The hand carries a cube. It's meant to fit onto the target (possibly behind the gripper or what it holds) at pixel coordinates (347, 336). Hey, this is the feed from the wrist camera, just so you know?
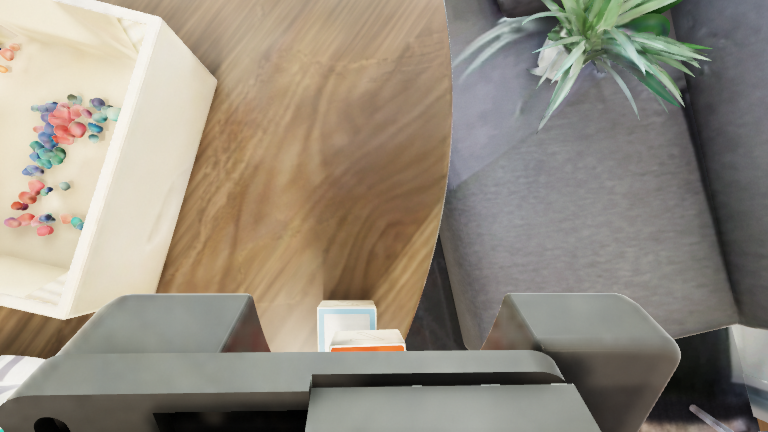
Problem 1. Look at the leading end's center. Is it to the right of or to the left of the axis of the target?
Right

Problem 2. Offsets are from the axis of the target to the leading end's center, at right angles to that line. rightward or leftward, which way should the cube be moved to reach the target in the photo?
leftward

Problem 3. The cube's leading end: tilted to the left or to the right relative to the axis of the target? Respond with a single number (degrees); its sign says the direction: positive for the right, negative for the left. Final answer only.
0

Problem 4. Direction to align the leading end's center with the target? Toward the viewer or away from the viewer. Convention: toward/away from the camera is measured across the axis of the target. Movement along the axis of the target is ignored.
Toward

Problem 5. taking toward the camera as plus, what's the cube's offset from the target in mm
-8 mm

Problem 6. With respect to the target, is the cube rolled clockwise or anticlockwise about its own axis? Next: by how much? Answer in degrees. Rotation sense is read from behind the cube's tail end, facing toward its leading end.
Anticlockwise, 1 deg

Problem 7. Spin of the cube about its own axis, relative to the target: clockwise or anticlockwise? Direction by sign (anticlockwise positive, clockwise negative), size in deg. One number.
1
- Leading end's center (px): (367, 363)
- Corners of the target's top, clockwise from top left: (318, 308), (376, 307), (376, 364), (318, 366)
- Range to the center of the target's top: 19.0 cm
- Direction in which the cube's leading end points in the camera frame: [-0.05, 0.08, 1.00]
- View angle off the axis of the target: 14 deg

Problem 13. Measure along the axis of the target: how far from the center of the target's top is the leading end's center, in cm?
Can't tell exactly when looking along the axis: about 1 to 3.1 cm. A side view would help.
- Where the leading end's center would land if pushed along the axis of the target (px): (367, 353)
